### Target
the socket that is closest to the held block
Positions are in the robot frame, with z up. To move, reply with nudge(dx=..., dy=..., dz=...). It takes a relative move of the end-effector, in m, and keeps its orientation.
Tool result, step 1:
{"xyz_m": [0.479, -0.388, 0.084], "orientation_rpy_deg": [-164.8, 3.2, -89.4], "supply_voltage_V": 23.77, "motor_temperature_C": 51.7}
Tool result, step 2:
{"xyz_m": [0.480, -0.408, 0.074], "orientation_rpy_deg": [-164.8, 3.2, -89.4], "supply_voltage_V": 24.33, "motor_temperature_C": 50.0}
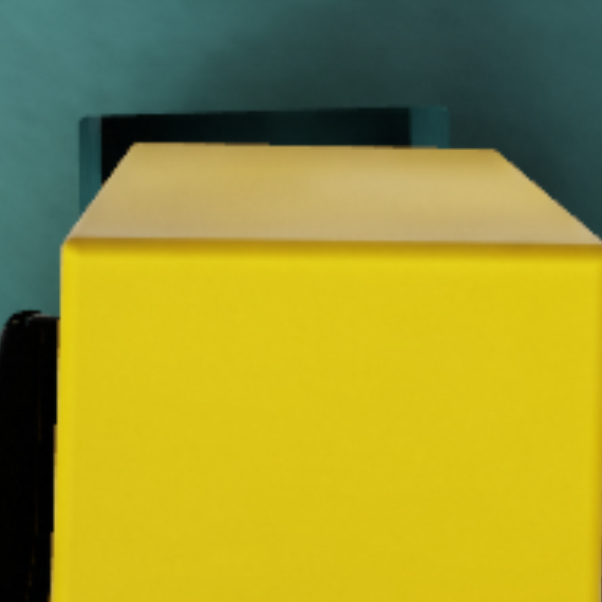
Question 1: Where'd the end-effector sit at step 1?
[0.479, -0.388, 0.084]
